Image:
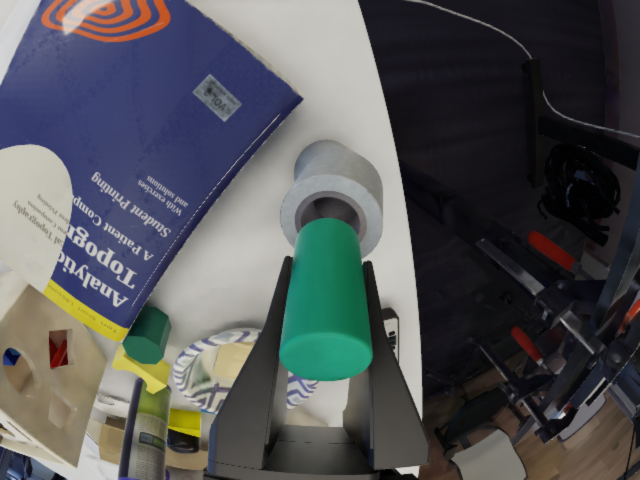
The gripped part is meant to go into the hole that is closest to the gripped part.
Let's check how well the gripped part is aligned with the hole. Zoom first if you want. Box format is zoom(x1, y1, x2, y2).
zoom(120, 120, 390, 390)
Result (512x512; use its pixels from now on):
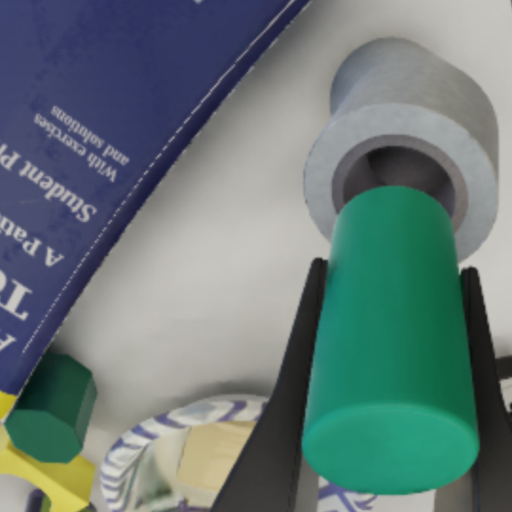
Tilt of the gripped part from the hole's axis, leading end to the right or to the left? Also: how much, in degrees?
left, 9°
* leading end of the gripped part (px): (393, 235)
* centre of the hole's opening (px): (398, 198)
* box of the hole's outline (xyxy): [343, 145, 455, 245]
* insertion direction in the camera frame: [0.18, -0.54, 0.82]
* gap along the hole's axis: 18 mm
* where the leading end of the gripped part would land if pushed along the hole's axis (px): (404, 198)
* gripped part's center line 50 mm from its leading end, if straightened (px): (345, 395)
